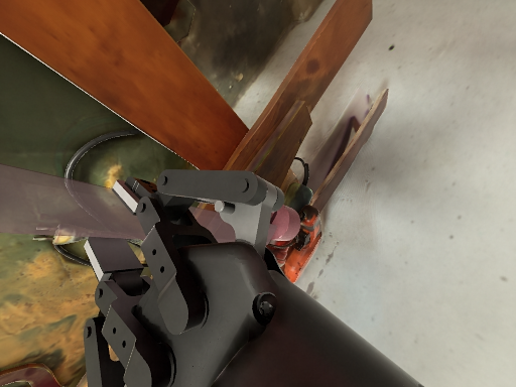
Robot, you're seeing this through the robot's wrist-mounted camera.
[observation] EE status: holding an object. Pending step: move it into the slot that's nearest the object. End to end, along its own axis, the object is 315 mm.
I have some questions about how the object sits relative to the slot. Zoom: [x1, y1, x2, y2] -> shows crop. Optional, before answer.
[190, 160, 300, 270]
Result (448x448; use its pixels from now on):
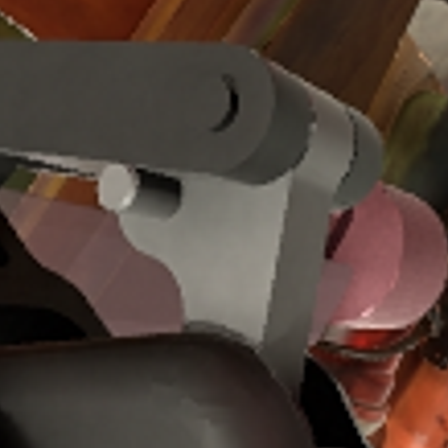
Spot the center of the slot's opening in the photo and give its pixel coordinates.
[332, 245]
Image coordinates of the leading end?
[333, 307]
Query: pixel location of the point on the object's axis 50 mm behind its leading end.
[261, 298]
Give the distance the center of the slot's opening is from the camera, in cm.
32.5 cm
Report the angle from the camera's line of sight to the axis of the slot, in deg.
30 degrees
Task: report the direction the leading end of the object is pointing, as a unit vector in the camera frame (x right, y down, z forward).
[0.54, 0.23, 0.81]
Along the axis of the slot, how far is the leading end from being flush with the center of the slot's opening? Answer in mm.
Unclear at this size: probably 0 to 26 mm. A closer look would help.
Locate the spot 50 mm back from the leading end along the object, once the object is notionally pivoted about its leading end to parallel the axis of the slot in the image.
[260, 298]
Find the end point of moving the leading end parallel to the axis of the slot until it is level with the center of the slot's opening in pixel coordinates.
[334, 307]
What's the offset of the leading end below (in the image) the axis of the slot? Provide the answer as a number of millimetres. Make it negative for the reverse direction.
23.2
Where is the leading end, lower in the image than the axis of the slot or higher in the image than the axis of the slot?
Lower
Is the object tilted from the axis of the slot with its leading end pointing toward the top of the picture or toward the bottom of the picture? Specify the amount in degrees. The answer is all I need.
0 degrees
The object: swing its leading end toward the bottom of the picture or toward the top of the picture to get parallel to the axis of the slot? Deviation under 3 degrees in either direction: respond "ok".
ok
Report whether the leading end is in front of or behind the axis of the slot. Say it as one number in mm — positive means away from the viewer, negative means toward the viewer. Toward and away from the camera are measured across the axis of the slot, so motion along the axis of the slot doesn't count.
-6.0
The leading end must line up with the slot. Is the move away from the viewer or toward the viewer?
Away
